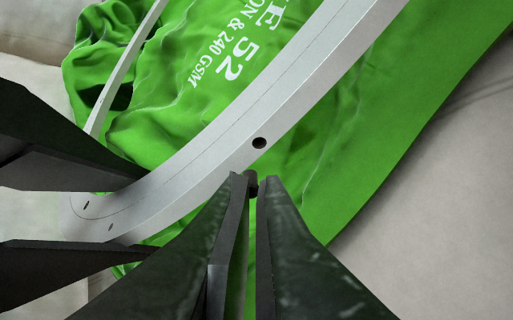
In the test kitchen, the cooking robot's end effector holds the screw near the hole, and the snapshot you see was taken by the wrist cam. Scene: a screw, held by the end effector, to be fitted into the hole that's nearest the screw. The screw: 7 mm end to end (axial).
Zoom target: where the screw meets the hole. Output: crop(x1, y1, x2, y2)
crop(190, 100, 290, 200)
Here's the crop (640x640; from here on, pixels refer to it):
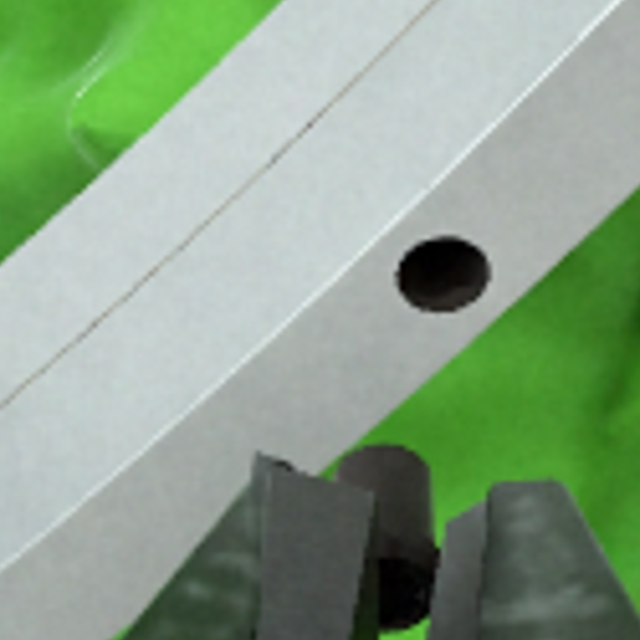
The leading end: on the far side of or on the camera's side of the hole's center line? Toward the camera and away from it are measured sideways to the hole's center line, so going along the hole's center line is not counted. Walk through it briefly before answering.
Leading end at [382, 481], hole at [443, 275]
Gap along the axis ≈ 16.7 mm
Pushed straight in, it lands at [355, 248]
Its miss has a component of 38.3 px towards the camera
Scale that way ≈ 17.21 px/mm
Offset = 38.3 / 17.21 = 2.2 mm
Final answer: Camera's side
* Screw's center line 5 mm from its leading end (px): [384, 561]
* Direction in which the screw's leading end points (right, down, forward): [-0.03, -0.62, 0.78]
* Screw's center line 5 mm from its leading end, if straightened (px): [391, 561]
